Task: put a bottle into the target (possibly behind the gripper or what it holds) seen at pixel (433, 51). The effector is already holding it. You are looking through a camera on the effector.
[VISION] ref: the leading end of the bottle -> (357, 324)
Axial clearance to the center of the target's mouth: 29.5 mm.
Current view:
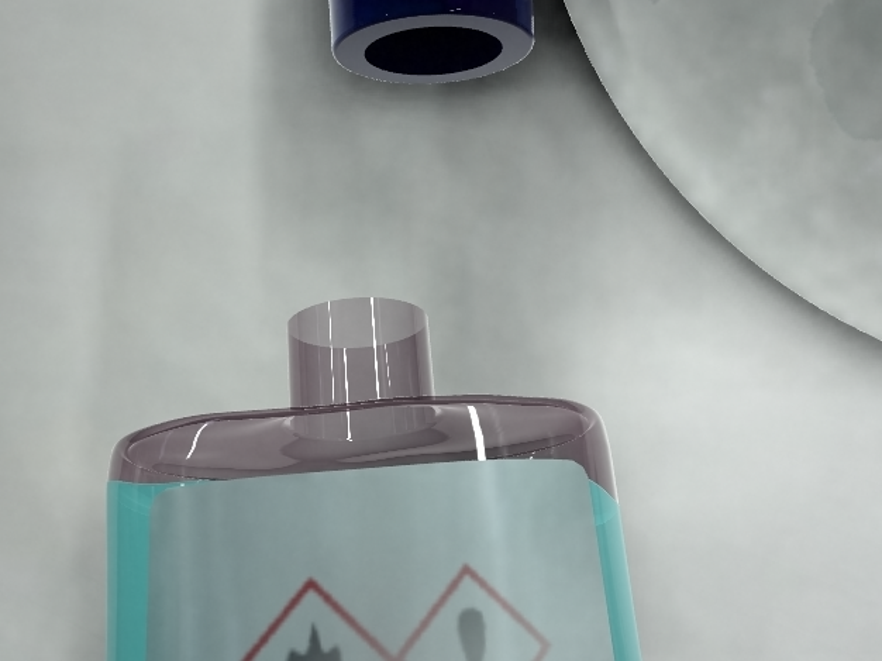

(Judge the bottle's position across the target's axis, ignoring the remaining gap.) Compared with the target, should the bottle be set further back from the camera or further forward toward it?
Further back
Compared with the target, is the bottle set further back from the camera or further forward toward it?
Further forward
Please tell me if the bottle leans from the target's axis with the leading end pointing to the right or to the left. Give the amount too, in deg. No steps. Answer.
1 deg left
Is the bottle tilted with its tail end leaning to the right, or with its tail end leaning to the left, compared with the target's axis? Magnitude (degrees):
1 deg right
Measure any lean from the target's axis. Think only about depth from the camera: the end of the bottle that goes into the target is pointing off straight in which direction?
Away from the camera
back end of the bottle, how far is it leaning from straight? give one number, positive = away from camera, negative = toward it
-17°
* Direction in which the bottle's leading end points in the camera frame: [-0.09, -0.93, 0.35]
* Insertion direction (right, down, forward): [-0.07, -1.00, 0.06]
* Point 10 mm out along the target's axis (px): (439, 140)
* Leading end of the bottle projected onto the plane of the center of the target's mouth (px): (340, 53)
